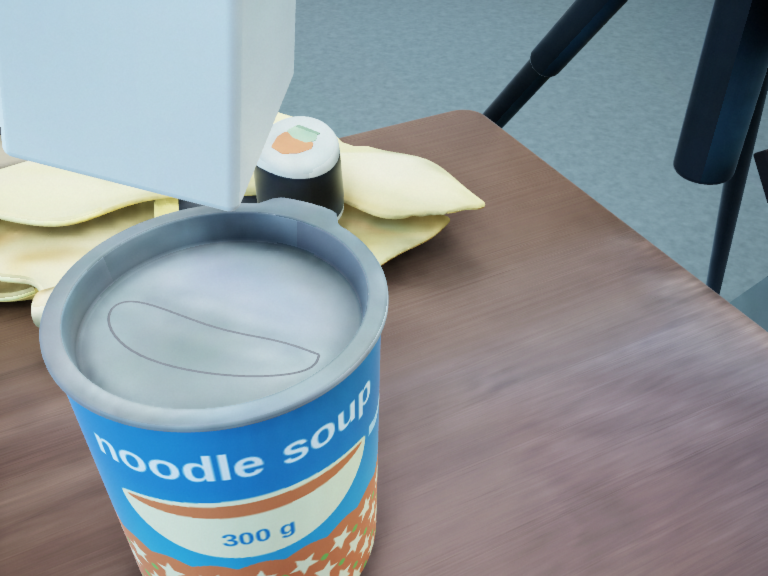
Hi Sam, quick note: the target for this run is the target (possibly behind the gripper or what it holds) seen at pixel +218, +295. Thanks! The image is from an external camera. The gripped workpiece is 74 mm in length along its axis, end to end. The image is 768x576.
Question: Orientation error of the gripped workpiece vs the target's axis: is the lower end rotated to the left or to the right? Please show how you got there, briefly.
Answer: Lower end at (161, 112)
10 mm back along its center line: (160, 59)
If it were straight, that would be at (149, 52)
The difference has a component of 9.2 px to the right
At about 6.82 px/mm, that's 9.2 / 6.82 = 1.3 mm
Its upper end leans asin(1.3 / 10) = 7° that way, so its lower end points to the left
Answer: left

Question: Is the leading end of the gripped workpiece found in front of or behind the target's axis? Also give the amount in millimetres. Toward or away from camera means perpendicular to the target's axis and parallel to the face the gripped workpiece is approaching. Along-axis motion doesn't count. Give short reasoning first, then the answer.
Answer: Lower end at (161, 112), target at (218, 295)
Gap along the axis ≈ 40.7 mm
Pushed straight in, it lands at (200, 306)
Its miss has a component of 7.9 px toward the viewer
Scale that way ≈ 3.26 px/mm
Offset = 7.9 / 3.26 = 2.4 mm
Answer: in front, 2.4 mm

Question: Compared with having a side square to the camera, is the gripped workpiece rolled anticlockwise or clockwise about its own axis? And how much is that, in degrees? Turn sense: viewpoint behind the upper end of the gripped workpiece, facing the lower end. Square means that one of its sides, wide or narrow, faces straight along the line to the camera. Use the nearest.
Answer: clockwise, 20 degrees

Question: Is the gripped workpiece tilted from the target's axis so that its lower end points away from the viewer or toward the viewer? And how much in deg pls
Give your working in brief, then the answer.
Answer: If it were straight, the gripped workpiece would be seen about 64° from end-on
It's seen about 51° from end-on
Its upper end leans 64 - 51 = 13° toward the viewer, so its lower end points away from the viewer
Answer: away, 13 degrees
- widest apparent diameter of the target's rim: 308 px
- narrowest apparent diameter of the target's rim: 190 px
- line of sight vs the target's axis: 51 degrees
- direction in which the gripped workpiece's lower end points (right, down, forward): [-0.19, 0.63, 0.76]
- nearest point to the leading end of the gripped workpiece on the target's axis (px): (183, 103)
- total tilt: 16 degrees
